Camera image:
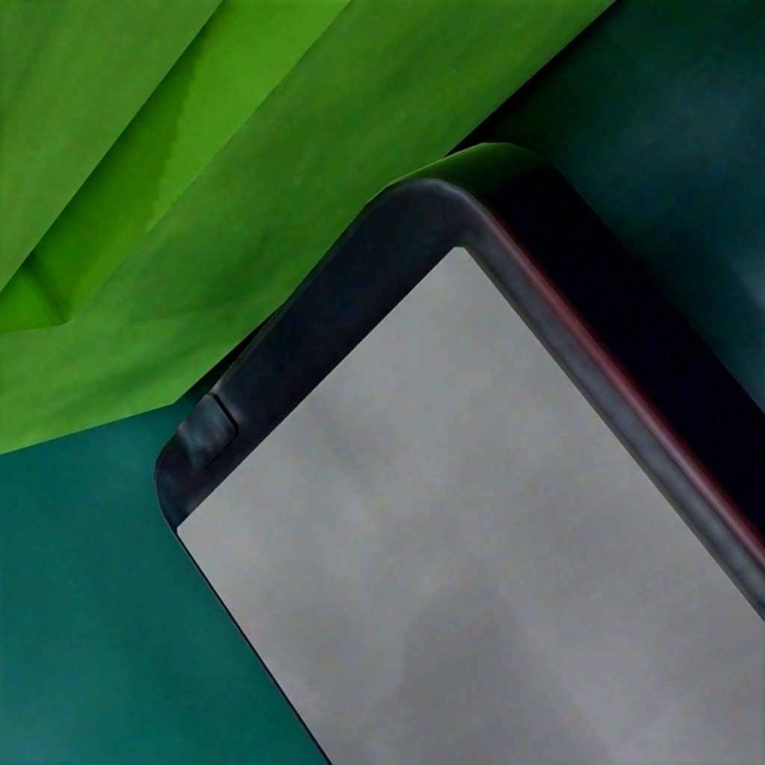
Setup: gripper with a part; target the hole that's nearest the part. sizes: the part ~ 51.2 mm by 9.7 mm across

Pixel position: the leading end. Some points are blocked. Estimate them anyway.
(281, 324)
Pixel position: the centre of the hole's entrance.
(168, 149)
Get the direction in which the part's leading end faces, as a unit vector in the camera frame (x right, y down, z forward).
[-0.60, -0.79, 0.14]
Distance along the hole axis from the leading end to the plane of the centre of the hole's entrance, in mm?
16 mm
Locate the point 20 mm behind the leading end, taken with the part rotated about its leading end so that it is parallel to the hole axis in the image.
(407, 517)
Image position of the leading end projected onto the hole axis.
(272, 308)
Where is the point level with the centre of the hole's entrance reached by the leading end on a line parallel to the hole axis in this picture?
(187, 180)
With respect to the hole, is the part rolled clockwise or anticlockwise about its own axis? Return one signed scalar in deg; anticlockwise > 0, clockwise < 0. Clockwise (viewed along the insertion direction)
8
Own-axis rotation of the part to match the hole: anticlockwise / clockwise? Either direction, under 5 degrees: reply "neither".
Clockwise
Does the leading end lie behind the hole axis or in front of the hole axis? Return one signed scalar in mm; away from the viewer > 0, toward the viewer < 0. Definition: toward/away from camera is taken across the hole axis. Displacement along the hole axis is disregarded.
6
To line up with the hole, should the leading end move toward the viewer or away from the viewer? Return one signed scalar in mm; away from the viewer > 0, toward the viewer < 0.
-6
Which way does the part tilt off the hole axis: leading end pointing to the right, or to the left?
Left
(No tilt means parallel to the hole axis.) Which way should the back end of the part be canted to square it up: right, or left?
It should be canted left.
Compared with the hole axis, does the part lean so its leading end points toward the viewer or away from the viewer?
Away
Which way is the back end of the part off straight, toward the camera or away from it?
Toward the camera, by 2°.
